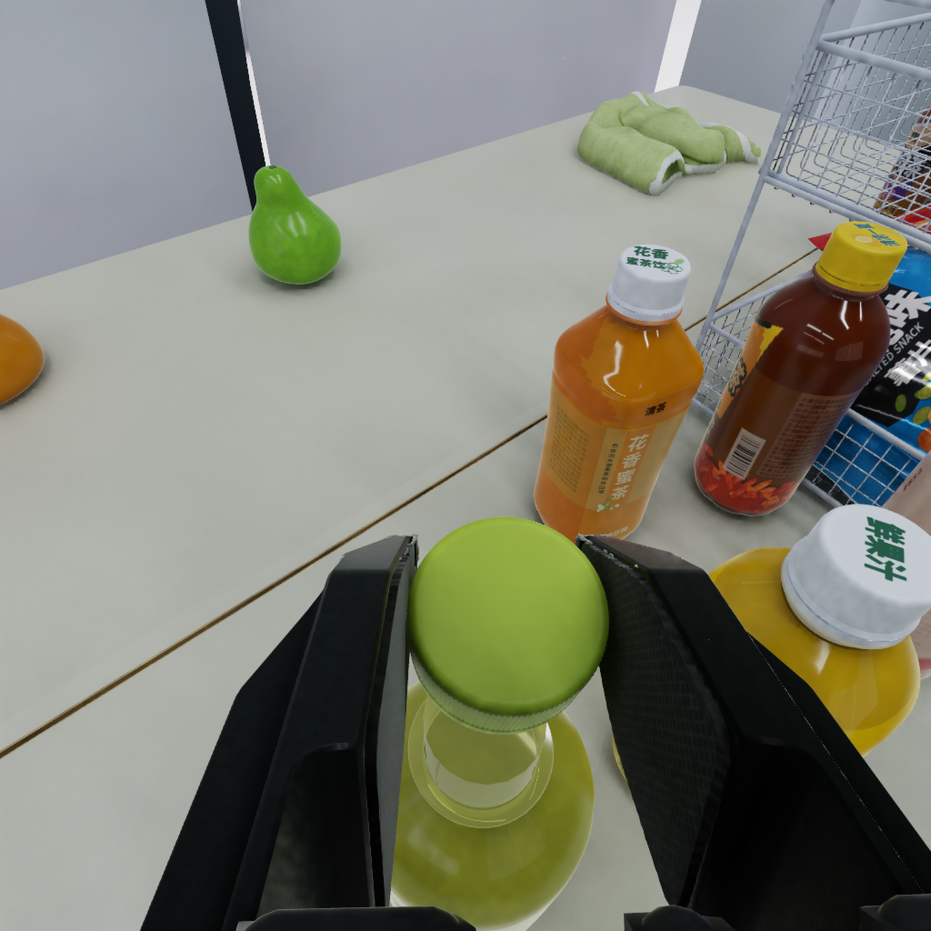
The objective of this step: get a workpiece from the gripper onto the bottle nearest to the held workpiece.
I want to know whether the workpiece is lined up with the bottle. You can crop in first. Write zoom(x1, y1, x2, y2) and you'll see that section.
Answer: zoom(310, 510, 700, 900)
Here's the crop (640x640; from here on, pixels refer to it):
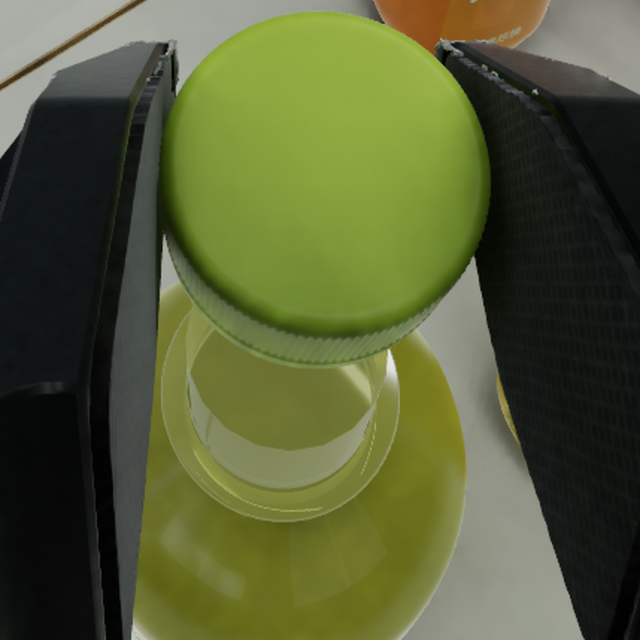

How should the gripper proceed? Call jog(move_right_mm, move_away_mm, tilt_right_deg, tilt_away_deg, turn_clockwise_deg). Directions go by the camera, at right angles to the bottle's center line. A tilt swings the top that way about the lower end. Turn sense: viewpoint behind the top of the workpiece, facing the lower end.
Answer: jog(-0.6, -3.2, -2, 11, 0)
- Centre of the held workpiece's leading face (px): (310, 212)
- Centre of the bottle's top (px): (287, 339)
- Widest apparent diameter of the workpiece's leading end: 297 px
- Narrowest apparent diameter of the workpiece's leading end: 285 px
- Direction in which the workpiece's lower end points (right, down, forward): [-0.03, 0.51, 0.86]
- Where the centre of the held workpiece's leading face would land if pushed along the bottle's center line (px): (296, 313)
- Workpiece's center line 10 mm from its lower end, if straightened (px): (317, 162)
